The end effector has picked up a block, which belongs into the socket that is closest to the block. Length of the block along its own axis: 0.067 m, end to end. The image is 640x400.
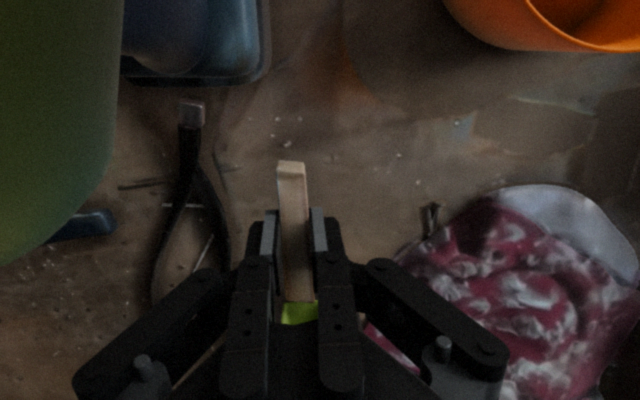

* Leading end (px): x=300, y=294
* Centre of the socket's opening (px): x=303, y=315
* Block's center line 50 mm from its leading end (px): x=295, y=199
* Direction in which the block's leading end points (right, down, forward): [0.04, 0.95, 0.32]
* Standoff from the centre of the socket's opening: 5 mm
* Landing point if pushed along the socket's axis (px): x=302, y=303
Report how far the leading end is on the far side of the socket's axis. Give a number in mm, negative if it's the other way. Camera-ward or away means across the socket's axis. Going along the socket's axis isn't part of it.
11
